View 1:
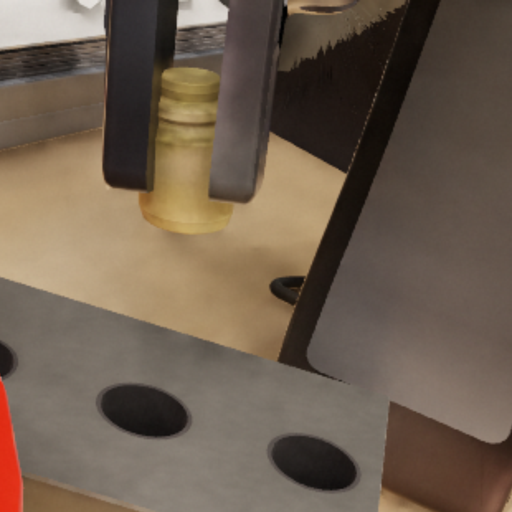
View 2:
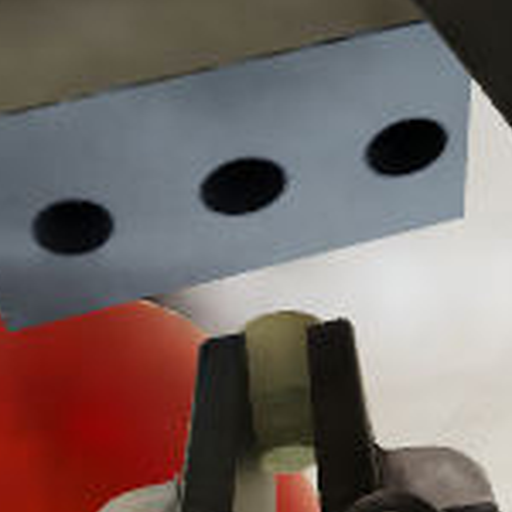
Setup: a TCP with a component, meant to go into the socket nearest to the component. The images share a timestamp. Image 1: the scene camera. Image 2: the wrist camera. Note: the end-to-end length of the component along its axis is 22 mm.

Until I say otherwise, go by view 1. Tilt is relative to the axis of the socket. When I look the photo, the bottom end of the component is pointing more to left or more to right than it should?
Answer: right

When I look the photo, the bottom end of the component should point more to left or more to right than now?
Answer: left

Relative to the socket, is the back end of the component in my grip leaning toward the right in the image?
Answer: No

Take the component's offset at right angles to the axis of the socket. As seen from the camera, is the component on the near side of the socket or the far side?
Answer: far

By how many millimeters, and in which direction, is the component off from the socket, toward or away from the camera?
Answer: 3.3 mm away from the camera

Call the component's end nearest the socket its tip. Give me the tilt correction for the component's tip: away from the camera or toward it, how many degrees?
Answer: Away from the camera, 3°

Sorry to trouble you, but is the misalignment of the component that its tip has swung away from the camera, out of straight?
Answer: No

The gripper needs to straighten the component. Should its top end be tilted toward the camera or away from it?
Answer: toward
